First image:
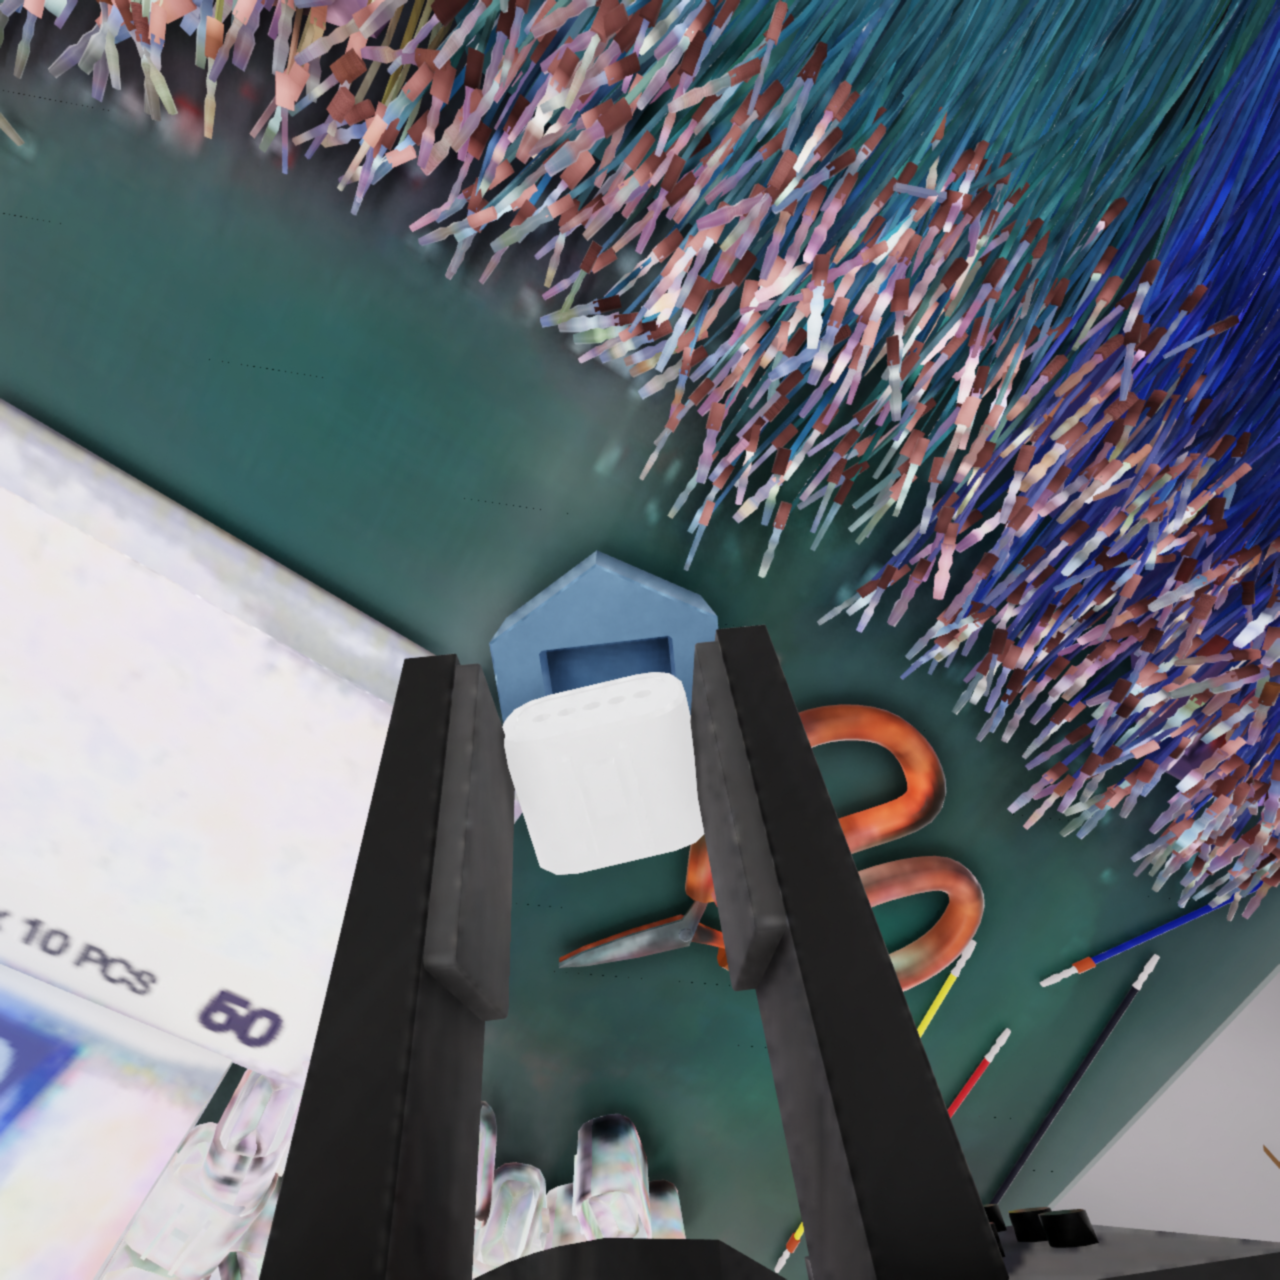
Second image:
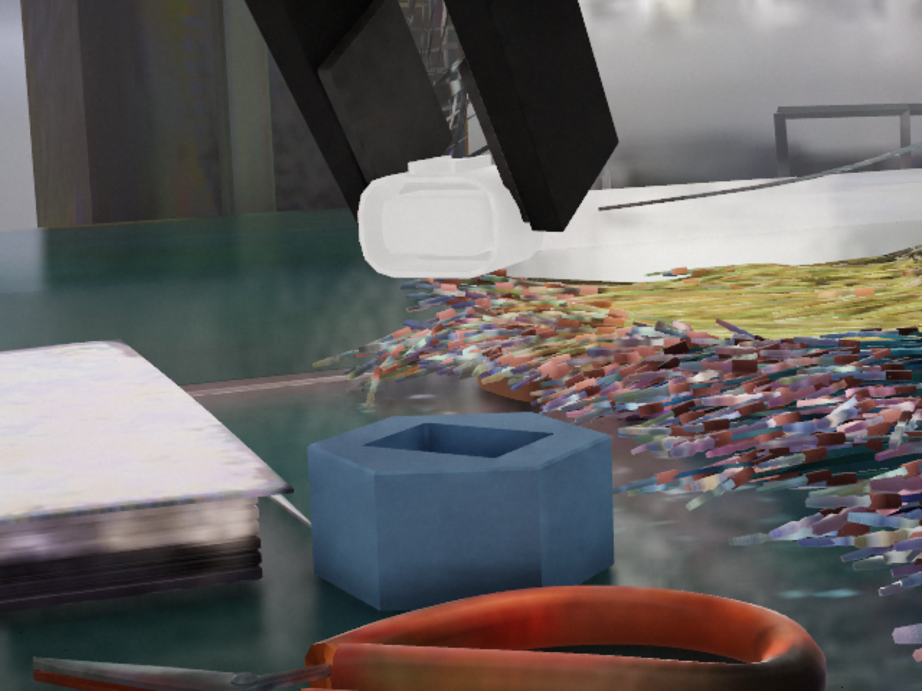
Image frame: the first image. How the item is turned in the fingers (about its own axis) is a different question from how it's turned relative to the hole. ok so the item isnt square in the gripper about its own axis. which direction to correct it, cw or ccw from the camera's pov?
cw
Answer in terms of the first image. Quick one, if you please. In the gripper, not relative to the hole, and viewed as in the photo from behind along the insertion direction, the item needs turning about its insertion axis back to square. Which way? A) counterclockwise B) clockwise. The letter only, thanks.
B
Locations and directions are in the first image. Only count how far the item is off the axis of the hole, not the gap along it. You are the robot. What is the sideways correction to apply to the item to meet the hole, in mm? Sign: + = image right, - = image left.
+1 mm
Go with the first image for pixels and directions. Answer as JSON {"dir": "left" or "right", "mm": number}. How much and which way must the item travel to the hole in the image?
{"dir": "right", "mm": 1}
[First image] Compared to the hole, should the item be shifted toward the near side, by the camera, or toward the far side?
Toward the far side, 2 mm.
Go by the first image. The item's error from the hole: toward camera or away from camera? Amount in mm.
Toward camera, 2 mm.
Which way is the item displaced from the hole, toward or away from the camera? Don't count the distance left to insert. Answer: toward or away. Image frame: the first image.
toward
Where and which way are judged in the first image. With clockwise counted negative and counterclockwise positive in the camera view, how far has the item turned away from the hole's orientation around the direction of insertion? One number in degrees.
+7°
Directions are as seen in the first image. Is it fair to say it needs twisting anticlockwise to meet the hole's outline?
No
